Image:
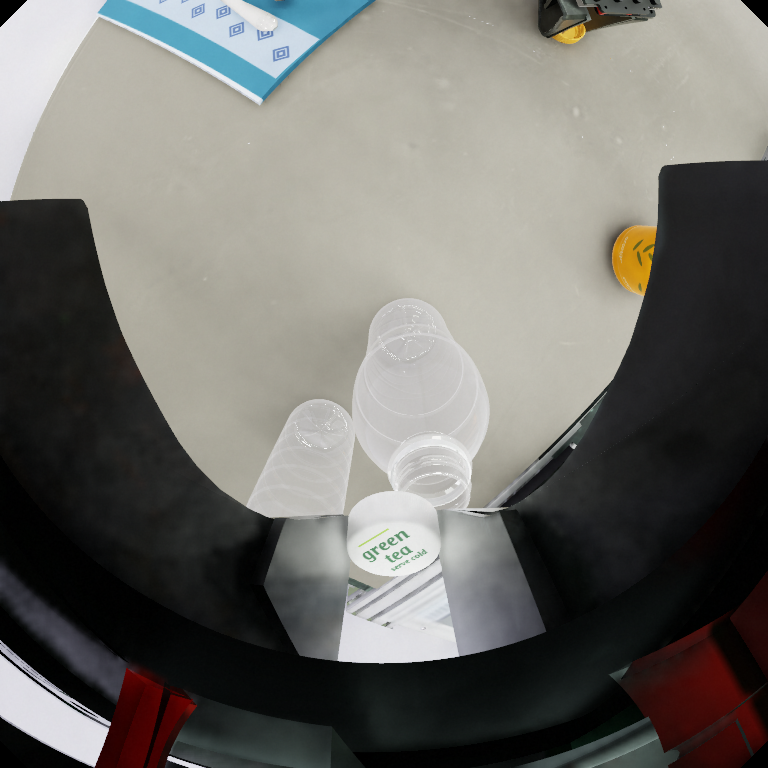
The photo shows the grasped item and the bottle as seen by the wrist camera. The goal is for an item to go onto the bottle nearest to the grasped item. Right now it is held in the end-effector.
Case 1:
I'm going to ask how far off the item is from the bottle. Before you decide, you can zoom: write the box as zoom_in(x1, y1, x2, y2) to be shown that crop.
zoom_in(310, 380, 540, 610)
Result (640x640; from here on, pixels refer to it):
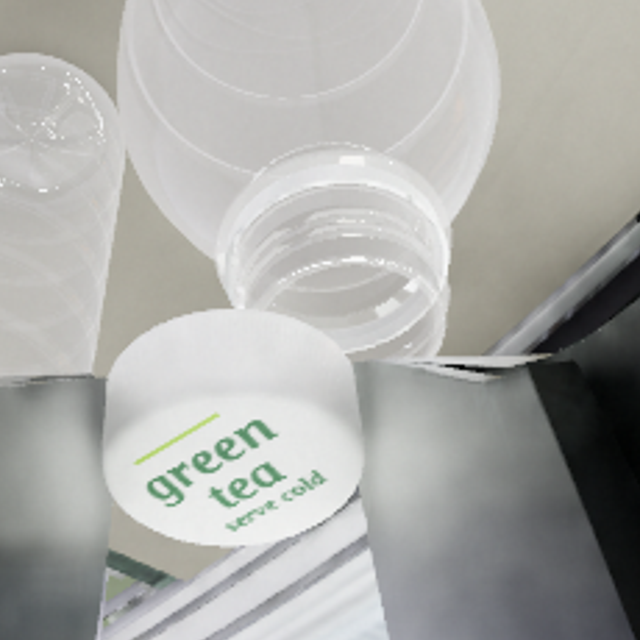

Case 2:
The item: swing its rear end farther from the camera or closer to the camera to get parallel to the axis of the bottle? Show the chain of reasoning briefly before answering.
Leading end at [231, 399]
10 mm back along its center line: [233, 461]
If it were straight, that would be at [231, 460]
The difference has a component of 1.5 px farther from the camera
At about 5.6 px/mm, that's 1.5 / 5.6 = 0.3 mm
Its rear end leans asin(0.3 / 10) = 2° that way, so its leading end points closer to the camera
Answer: closer

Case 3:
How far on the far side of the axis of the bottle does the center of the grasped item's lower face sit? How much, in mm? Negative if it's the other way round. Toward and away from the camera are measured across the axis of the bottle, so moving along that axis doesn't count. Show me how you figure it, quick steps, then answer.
Leading end at [231, 399], bottle at [346, 334]
Gap along the axis ≈ 5.1 mm
Pushed straight on, it lands at [231, 370]
Its miss has a component of 26.2 px farther from the camera
Scale that way ≈ 5.8 px/mm
Offset = 26.2 / 5.8 = 4.5 mm
Answer: 4.5

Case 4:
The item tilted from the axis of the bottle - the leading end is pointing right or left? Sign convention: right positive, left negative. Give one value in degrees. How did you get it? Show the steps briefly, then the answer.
Leading end at [231, 399]
10 mm back along its center line: [233, 461]
If it were straight, that would be at [231, 460]
The difference has a component of 1.9 px right
At about 8.81 px/mm, that's 1.9 / 8.81 = 0.2 mm
Its rear end leans asin(0.2 / 10) = 1° that way, so its leading end points left
Answer: -1
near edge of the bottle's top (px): [344, 255]
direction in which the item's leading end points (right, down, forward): [-0.01, -0.42, 0.91]
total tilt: 2°
